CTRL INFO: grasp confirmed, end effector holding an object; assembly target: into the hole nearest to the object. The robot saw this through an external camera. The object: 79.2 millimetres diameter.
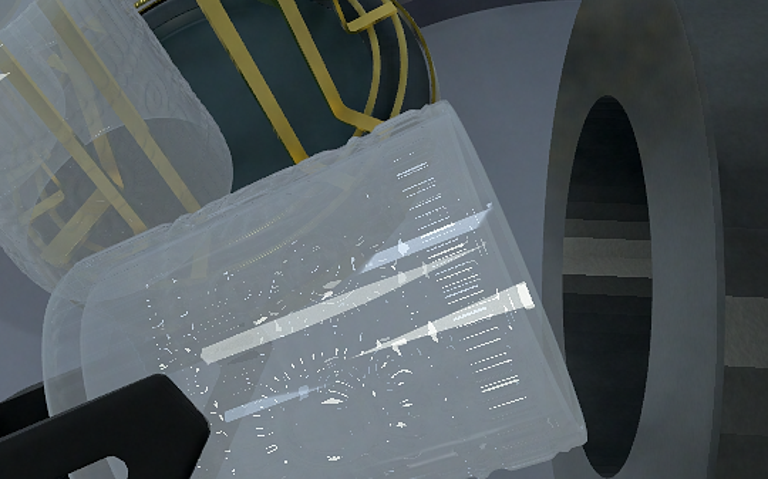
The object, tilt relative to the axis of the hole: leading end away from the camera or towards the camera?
Towards
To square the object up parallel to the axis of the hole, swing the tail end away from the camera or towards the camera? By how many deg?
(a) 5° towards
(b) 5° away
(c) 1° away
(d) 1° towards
a
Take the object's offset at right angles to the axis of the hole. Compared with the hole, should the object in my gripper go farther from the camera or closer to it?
It should go farther from the camera.
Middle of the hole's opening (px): (598, 280)
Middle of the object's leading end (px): (513, 263)
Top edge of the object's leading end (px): (446, 100)
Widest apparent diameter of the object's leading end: 371 px
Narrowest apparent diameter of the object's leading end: 20 px
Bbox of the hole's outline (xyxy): [562, 95, 652, 478]
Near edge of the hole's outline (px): (652, 284)
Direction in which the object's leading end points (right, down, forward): [0.92, -0.37, -0.08]
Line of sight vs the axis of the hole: 77°
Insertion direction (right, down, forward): [1.00, 0.04, -0.06]
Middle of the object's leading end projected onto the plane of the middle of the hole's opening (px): (604, 268)
